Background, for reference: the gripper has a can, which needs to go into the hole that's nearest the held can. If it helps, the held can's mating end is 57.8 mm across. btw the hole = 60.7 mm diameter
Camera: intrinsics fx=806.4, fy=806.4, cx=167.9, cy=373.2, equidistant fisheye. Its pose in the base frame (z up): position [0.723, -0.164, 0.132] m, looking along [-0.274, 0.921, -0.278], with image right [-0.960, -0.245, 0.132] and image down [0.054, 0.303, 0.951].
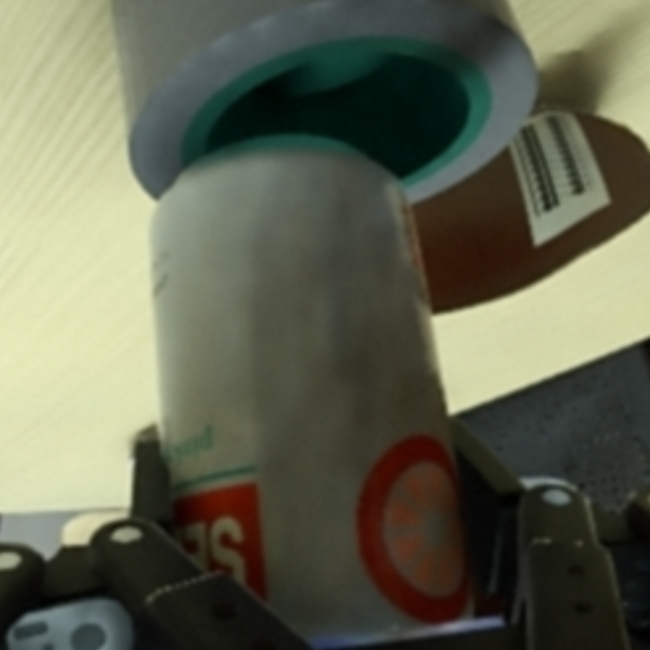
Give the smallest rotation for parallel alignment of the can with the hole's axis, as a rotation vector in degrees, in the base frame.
[0, -4, 0]
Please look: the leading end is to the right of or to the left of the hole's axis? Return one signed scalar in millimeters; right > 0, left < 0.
-17
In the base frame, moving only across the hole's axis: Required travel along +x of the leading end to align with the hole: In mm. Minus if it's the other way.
-13
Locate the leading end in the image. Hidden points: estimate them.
[274, 190]
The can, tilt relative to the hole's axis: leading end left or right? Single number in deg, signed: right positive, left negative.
3
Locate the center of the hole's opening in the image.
[339, 137]
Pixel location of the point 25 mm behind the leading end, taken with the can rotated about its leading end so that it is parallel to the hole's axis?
[295, 293]
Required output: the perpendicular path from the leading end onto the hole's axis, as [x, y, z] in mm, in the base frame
[-13.0, -11.3, 0.0]
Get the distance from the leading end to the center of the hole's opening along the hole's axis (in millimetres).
8
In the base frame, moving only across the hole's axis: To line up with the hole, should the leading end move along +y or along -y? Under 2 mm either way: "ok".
-y
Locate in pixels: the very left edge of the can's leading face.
[172, 209]
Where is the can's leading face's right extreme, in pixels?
[378, 173]
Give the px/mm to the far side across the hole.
2.3
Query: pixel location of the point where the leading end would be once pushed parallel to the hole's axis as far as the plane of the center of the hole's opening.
[267, 161]
